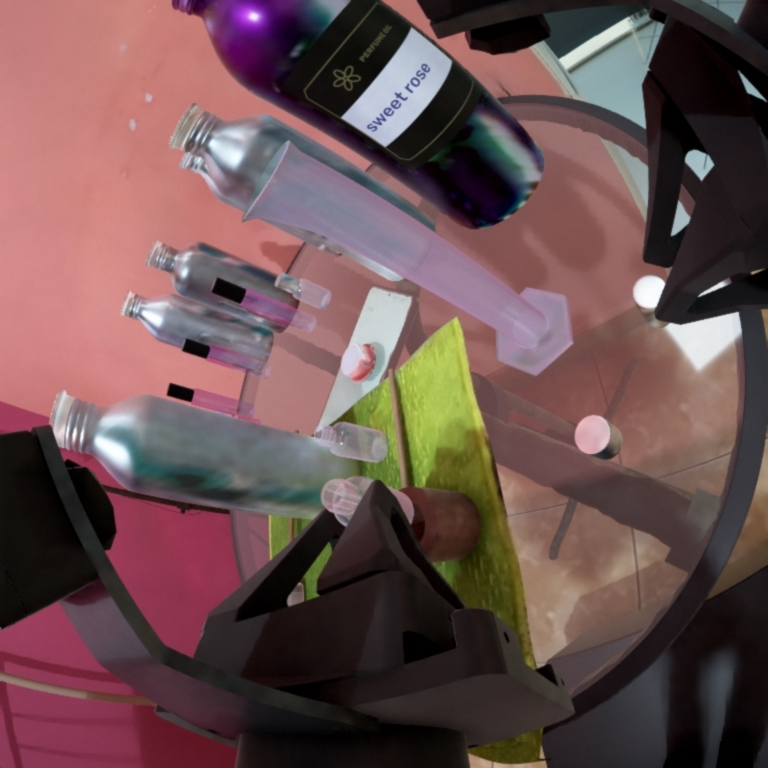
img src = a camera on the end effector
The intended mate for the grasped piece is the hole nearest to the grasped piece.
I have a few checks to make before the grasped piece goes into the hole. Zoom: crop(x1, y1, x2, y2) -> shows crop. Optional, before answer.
crop(260, 440, 460, 640)
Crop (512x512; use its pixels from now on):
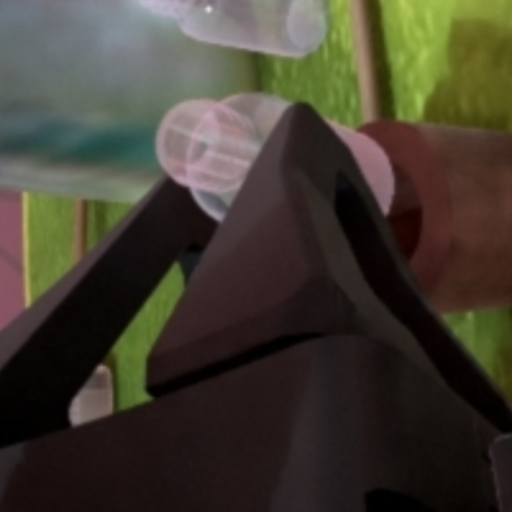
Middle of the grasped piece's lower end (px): [343, 190]
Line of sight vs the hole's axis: 45.5°

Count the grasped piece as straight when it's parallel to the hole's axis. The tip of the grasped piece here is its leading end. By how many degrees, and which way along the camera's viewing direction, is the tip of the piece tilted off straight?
19.9° away from the camera

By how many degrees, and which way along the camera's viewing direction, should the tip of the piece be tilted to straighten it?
19.9° toward the camera
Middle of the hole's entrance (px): [376, 219]

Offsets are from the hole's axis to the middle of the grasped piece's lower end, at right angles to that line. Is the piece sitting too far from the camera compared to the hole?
Yes
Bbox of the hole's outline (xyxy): [335, 159, 422, 280]
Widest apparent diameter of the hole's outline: 121 px
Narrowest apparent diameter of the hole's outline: 86 px
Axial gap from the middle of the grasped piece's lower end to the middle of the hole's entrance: 6.7 mm

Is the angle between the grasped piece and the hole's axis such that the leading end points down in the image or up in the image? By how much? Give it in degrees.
Down, 6.5°
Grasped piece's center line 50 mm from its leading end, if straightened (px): [118, 172]
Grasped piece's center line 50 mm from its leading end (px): [194, 141]
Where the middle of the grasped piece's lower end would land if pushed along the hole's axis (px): [368, 191]
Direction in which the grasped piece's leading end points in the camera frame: [0.48, 0.43, 0.76]
